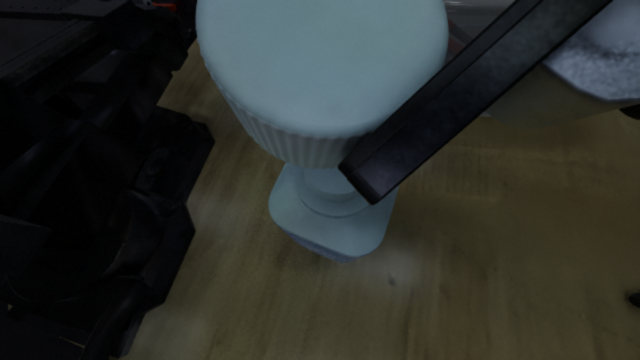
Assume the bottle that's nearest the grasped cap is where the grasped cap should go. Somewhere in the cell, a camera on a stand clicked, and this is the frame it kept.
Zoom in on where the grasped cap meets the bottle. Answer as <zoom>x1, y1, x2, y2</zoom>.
<zoom>220, 0, 520, 300</zoom>
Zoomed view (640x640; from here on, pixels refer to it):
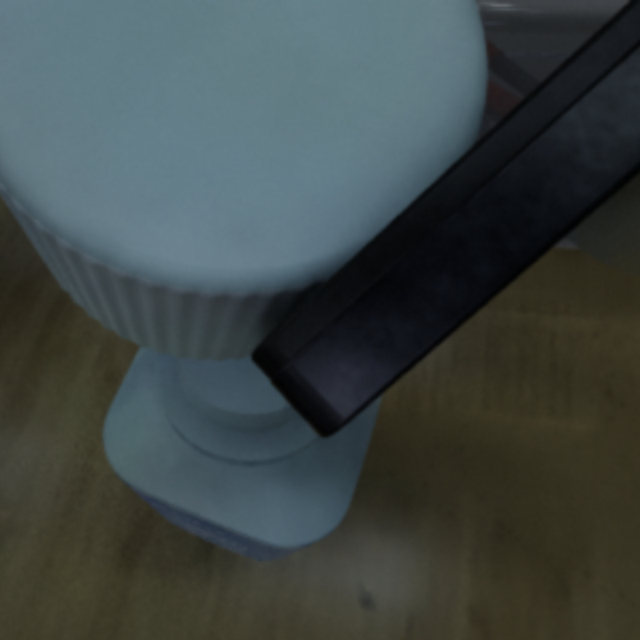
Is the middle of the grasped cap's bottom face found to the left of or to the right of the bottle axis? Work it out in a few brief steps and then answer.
Lower end at (211, 188), bottle at (250, 340)
Gap along the axis ≈ 33.8 mm
Pushed straight on, it lands at (220, 332)
Its miss has a component of 30.1 px left
Scale that way ≈ 5.55 px/mm
Offset = 30.1 / 5.55 = 5.4 mm
Answer: Left
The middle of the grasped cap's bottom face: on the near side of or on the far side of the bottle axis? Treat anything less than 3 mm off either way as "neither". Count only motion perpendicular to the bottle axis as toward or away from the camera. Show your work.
Lower end at (211, 188), bottle at (250, 340)
Gap along the axis ≈ 33.8 mm
Pushed straight on, it lands at (220, 332)
Its miss has a component of 8.0 px to the far side
Scale that way ≈ 4.9 px/mm
Offset = 8.0 / 4.9 = 1.6 mm
Answer: neither
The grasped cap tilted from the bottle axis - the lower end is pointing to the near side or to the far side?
Far side
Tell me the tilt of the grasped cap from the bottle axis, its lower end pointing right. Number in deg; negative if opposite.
-6
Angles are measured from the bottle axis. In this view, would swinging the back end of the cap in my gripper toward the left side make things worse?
No
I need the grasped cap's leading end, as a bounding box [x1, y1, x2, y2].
[29, 34, 383, 361]
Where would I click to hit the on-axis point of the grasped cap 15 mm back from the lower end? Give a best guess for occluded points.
(222, 84)
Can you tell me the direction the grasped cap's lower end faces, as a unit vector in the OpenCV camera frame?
[-0.06, 0.16, 0.98]
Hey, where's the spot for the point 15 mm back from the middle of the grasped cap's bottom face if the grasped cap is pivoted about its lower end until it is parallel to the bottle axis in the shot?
(202, 52)
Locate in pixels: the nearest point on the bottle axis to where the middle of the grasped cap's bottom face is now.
(259, 198)
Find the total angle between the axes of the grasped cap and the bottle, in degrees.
15
